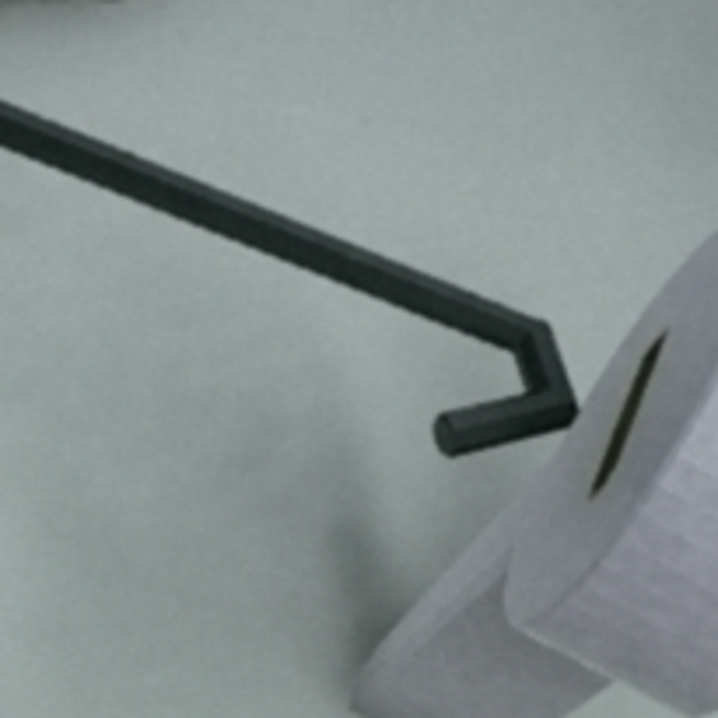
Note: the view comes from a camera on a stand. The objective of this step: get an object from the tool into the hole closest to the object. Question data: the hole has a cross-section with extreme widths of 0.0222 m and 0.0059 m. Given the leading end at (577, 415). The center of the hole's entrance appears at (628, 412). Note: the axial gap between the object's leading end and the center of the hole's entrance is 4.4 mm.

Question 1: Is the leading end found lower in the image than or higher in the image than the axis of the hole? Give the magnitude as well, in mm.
3.1 mm lower
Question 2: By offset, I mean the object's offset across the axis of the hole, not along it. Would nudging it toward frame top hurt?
No
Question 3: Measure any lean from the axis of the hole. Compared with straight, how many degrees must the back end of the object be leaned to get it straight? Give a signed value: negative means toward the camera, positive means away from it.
-6.5°
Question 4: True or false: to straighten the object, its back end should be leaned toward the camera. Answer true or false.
true
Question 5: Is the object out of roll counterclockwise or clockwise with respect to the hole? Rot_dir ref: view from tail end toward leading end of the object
counterclockwise
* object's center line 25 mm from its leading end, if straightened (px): (372, 296)
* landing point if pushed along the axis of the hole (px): (612, 436)
